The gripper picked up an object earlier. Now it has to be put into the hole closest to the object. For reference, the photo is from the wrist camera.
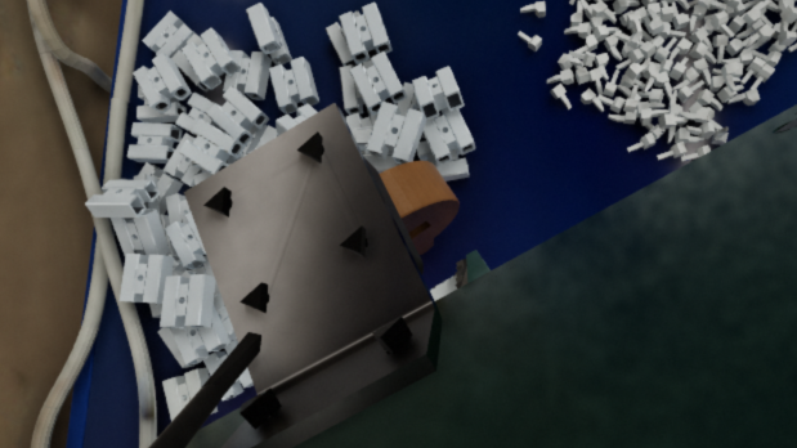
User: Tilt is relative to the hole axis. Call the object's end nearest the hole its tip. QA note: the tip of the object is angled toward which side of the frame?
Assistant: Right
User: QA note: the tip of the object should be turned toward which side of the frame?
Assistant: Left
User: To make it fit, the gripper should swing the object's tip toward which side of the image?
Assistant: Left
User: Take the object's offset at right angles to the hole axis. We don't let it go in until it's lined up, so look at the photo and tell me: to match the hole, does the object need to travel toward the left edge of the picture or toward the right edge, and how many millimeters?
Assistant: Toward the left edge, 2 mm
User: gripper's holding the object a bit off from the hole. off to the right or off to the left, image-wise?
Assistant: to the right
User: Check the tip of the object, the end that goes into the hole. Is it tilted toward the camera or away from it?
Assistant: Away from it
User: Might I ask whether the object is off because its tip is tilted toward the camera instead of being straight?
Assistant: No
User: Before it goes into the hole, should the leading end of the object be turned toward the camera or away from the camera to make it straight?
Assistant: toward
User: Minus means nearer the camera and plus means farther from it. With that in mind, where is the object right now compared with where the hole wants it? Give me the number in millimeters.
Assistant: -5 mm
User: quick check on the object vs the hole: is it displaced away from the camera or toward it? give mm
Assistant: toward the camera, 5 mm
